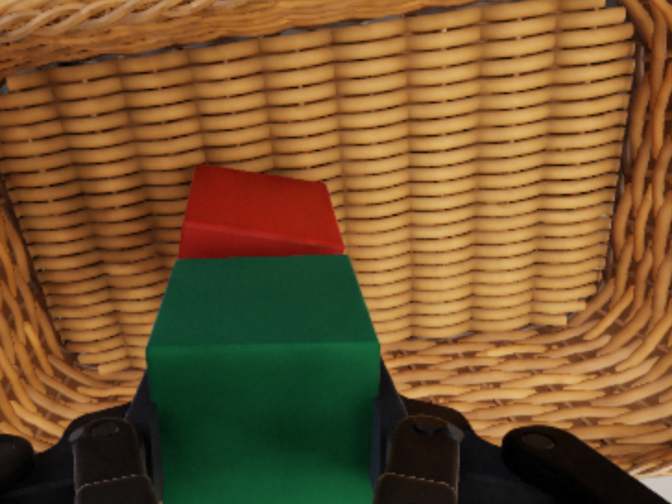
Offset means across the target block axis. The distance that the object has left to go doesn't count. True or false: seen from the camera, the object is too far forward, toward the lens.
False
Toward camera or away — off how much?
2.4 mm away from the camera.
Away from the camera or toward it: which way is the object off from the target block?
away
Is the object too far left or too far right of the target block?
right
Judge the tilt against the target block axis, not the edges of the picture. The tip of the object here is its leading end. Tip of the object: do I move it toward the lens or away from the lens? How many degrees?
Toward the lens, 7°
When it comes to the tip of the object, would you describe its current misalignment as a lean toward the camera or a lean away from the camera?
Away
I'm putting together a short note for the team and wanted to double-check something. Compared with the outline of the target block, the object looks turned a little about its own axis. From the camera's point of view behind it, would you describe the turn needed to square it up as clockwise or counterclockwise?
Clockwise
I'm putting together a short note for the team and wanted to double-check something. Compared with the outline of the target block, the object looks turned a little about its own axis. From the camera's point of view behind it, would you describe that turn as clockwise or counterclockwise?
Counterclockwise
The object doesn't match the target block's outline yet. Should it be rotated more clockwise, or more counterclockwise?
It should be rotated more clockwise.
